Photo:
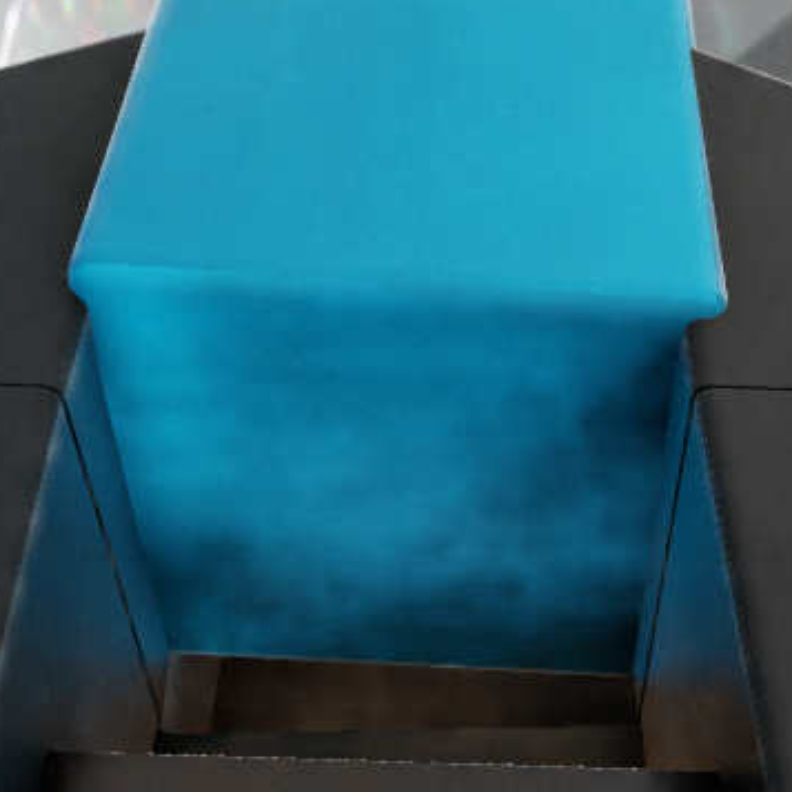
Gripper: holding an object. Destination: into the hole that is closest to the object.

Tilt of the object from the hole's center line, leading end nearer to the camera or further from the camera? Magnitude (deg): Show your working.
Leading end at (398,473)
20 mm back along its center line: (416,238)
If it were straight, that would be at (379,233)
The difference has a component of 5.8 px nearer to the camera
At about 11.43 px/mm, that's 5.8 / 11.43 = 0.5 mm
Its tail end leans asin(0.5 / 20) = 1° that way, so its leading end points further from the camera
Final answer: Further, 1 degree
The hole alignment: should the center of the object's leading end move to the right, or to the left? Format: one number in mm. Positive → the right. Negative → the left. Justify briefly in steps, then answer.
Leading end at (398,473), hole at (435,515)
Gap along the axis ≈ 3.7 mm
Pushed straight in, it lands at (401,510)
Its miss has a component of 32.8 px to the left
Scale that way ≈ 15.15 px/mm
Offset = 32.8 / 15.15 = 2.2 mm
Final answer: +2.2
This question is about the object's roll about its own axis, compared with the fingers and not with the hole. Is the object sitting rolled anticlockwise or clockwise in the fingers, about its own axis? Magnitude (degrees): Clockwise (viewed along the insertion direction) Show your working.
Across its leading end, its midline runs from (164,454) to (633,492)
Square in the fingers, that would run from (162,462) to (632,484)
So it's rolled about 3° clockwise
Final answer: Clockwise, 3 degrees
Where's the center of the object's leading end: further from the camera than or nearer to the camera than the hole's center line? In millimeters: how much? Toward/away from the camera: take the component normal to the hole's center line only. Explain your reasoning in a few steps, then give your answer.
Leading end at (398,473), hole at (435,515)
Gap along the axis ≈ 3.7 mm
Pushed straight in, it lands at (401,510)
Its miss has a component of 6.9 px further from the camera
Scale that way ≈ 11.59 px/mm
Offset = 6.9 / 11.59 = 0.6 mm
Final answer: Further, 0.6 mm
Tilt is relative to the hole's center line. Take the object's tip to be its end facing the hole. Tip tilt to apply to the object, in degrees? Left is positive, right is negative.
-6°
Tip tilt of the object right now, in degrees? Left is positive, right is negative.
+6°
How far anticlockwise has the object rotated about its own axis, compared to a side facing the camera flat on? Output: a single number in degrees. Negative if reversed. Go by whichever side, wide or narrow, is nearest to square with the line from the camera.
-1
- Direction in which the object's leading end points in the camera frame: [-0.06, 0.71, 0.70]
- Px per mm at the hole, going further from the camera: 11.6
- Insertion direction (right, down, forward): [0.04, 0.72, 0.69]
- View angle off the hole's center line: 40 degrees
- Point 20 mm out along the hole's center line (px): (421,287)
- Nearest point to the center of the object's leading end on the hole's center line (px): (432,478)
